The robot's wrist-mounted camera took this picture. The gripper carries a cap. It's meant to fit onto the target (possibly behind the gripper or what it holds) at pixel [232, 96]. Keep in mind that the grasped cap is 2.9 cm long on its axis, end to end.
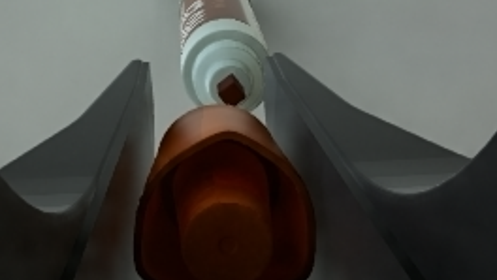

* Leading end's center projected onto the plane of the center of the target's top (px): (209, 88)
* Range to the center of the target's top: 17.2 cm
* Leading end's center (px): (217, 162)

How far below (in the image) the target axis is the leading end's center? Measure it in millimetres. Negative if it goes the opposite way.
-1
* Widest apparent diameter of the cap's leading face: 122 px
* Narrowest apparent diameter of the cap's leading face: 116 px
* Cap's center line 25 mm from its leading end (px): (225, 232)
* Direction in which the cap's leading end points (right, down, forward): [-0.04, -0.18, 0.98]

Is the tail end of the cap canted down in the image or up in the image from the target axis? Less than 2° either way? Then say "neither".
neither
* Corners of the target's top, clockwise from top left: (216, 95), (233, 81), (247, 96), (231, 111)
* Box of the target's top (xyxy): [216, 81, 247, 111]
